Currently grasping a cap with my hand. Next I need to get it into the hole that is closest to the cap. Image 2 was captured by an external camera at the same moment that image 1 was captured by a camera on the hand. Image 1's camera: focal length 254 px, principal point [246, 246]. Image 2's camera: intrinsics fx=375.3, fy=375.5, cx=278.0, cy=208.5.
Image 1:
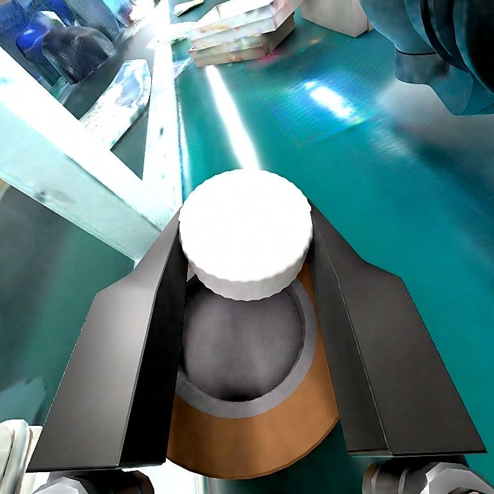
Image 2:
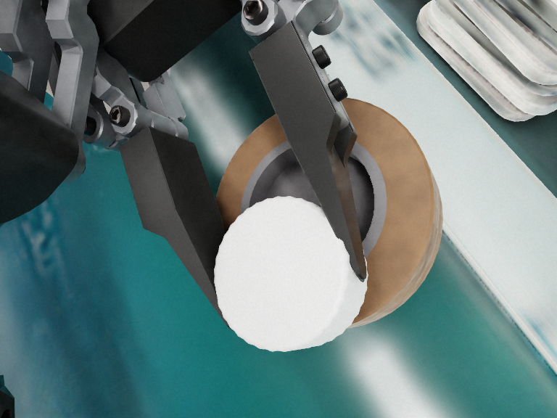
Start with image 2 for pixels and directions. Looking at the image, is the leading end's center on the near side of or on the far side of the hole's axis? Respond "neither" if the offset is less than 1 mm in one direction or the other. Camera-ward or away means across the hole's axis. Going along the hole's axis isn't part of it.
Near side
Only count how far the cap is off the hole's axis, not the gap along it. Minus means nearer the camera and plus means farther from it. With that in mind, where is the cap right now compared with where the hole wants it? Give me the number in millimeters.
-11.2 mm
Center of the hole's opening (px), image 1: [235, 321]
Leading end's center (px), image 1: [247, 244]
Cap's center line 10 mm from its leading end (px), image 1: [245, 227]
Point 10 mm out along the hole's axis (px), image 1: [232, 312]
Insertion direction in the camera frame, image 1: [0.03, 0.50, 0.87]
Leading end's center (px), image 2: [301, 275]
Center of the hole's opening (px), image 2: [305, 206]
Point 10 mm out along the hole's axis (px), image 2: [291, 198]
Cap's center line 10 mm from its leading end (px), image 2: [283, 271]
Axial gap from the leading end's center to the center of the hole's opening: 9.8 mm
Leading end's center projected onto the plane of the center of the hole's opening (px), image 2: [315, 277]
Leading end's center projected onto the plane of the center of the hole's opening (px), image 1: [248, 258]
